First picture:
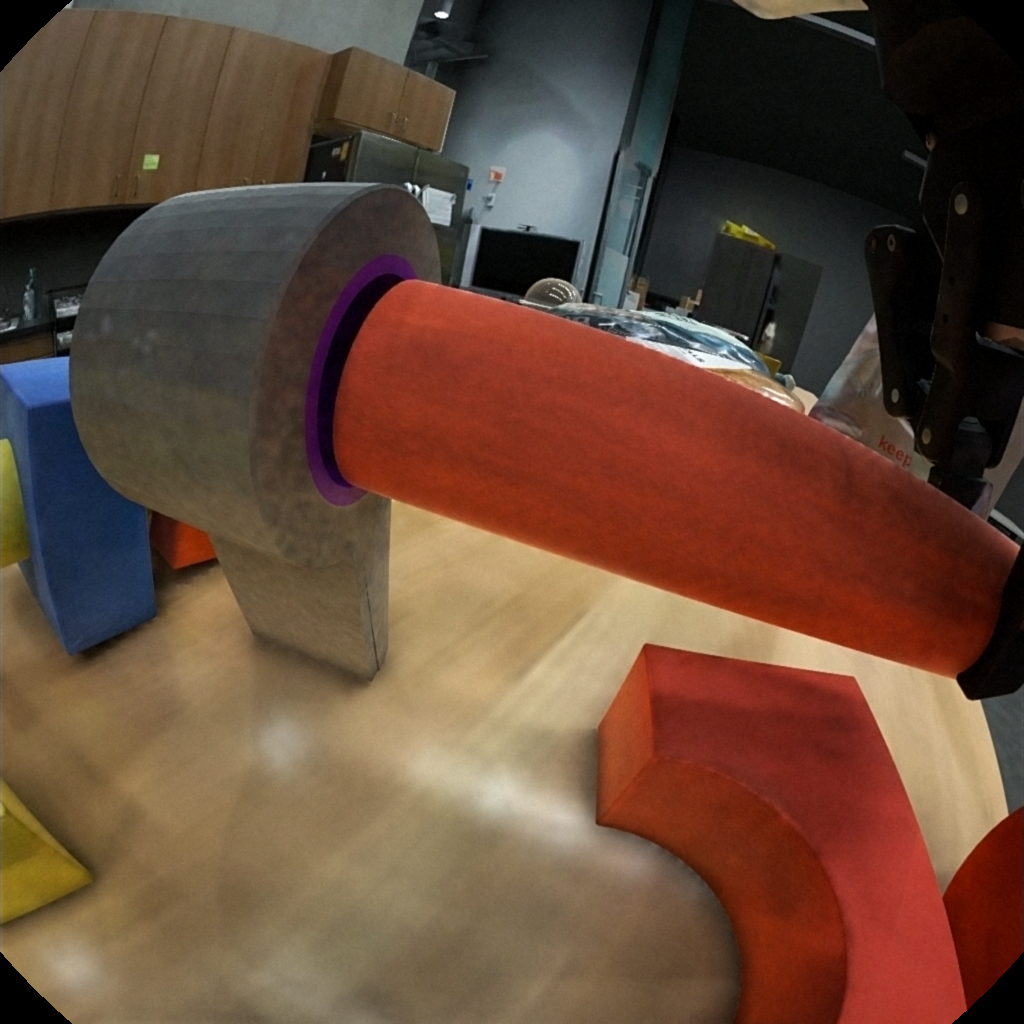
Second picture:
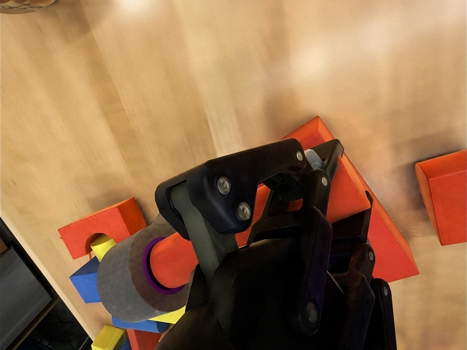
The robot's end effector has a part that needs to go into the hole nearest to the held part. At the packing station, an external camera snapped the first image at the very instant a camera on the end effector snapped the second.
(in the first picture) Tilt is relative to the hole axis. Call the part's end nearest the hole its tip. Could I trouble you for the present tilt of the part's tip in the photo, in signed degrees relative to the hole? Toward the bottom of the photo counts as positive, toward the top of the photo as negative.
-4°
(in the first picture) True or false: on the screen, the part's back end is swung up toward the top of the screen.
False
